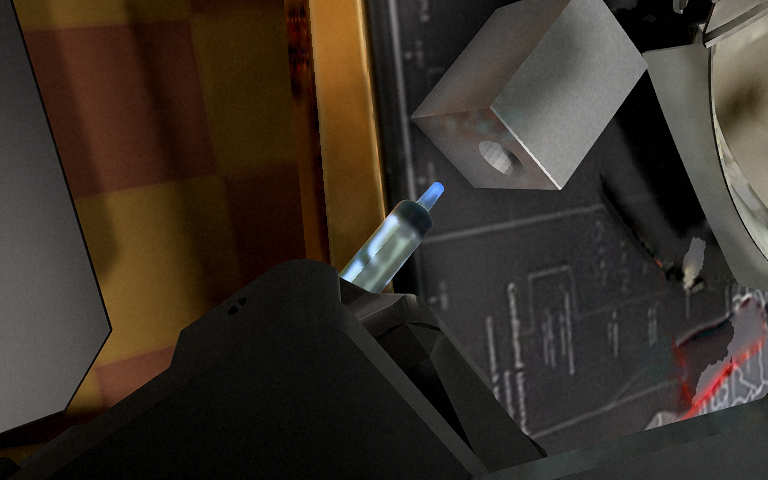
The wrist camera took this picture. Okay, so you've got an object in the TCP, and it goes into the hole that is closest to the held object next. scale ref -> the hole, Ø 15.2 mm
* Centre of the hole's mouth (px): (501, 159)
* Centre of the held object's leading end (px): (439, 185)
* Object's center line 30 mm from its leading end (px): (378, 260)
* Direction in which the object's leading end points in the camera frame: [0.57, -0.69, 0.46]
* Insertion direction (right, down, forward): [0.59, -0.77, 0.25]
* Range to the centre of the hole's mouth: 21.3 cm
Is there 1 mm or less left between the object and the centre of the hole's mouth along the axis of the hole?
No
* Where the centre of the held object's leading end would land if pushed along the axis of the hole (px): (475, 139)
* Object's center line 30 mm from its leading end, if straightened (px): (376, 269)
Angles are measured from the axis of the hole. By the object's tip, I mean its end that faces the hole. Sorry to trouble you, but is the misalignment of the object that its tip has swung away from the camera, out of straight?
Yes
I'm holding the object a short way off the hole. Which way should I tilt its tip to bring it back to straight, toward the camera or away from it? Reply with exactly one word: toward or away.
toward
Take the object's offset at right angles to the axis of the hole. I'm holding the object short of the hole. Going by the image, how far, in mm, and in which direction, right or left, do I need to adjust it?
9.4 mm, right
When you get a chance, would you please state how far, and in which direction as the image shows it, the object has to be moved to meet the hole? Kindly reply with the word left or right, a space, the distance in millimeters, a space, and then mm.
right 9.4 mm
